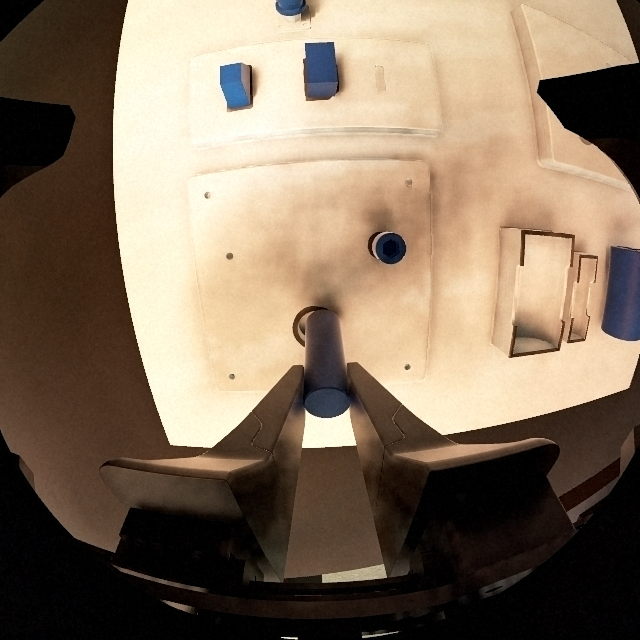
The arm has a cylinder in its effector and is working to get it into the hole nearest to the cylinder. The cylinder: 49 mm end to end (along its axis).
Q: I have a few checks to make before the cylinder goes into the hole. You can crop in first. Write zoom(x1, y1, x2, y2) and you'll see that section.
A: zoom(230, 270, 420, 460)
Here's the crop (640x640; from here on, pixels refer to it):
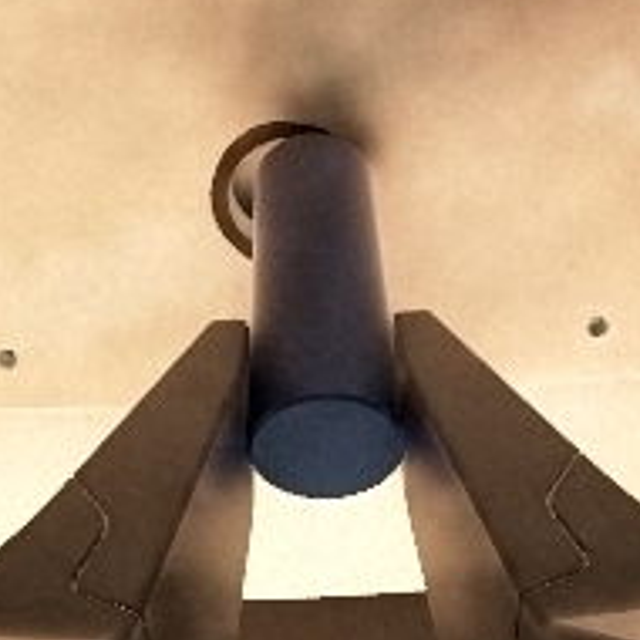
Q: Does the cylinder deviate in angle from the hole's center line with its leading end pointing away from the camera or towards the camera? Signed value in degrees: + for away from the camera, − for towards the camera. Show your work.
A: If it were straight, the cylinder would be seen about 19° from end-on
It's seen about 33° from end-on
Its back end leans 33 - 19 = 14° away from the camera, so its leading end points towards the camera
=> -14
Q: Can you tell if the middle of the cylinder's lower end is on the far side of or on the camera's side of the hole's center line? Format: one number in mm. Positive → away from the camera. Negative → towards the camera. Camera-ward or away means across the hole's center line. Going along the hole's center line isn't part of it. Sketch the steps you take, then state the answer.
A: Leading end at [313, 181], hole at [289, 197]
Gap along the axis ≈ 2.5 mm
Pushed straight in, it lands at [313, 175]
Its miss has a component of 21.5 px towards the camera
Scale that way ≈ 6.78 px/mm
Offset = 21.5 / 6.78 = 3.2 mm
=> -3.2
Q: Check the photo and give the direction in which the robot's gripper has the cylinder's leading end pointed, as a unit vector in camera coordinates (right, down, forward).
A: [-0.02, -0.54, 0.84]
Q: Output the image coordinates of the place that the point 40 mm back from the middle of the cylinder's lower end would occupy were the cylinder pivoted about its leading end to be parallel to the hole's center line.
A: [321, 310]
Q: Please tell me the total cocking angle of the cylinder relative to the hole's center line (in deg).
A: 15°
